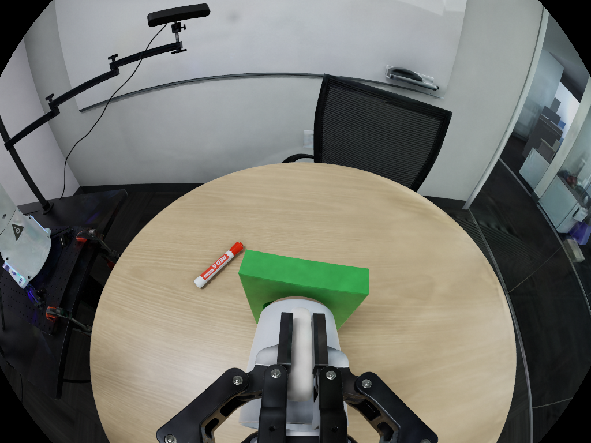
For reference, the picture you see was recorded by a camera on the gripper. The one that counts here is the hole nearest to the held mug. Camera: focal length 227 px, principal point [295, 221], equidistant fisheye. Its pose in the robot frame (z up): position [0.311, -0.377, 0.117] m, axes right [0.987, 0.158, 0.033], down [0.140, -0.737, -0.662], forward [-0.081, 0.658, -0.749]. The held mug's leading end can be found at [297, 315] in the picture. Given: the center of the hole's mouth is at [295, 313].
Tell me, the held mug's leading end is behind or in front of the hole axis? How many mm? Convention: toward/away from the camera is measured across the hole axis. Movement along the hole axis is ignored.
Hard to tell from this view: somewhere between 42.0 mm in front and 25.0 mm in front. I'd look again from closer, or from another side.
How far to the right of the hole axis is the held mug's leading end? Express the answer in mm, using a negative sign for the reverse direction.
2.1
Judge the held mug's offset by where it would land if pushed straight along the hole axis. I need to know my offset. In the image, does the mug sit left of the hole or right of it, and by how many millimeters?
Right of it, 2.1 mm
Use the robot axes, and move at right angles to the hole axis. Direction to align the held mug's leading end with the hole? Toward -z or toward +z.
-z
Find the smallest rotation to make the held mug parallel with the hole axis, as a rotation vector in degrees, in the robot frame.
[17, 0, -7]
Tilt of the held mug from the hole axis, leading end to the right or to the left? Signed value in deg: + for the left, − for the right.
6.4
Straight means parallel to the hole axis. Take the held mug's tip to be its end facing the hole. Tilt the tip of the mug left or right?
Right
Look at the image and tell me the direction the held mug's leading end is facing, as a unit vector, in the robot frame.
[-0.12, 0.95, -0.29]
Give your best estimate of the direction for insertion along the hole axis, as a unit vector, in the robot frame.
[0.00, 1.00, 0.00]
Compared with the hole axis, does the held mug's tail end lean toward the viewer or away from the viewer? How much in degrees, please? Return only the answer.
Toward, 16.8°
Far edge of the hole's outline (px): [294, 322]
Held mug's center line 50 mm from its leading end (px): [295, 356]
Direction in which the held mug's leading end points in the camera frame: [0.03, -0.53, 0.85]
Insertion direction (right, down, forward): [0.16, -0.74, 0.66]
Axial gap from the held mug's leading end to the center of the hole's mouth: 12.2 mm
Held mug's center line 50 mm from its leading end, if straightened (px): [289, 359]
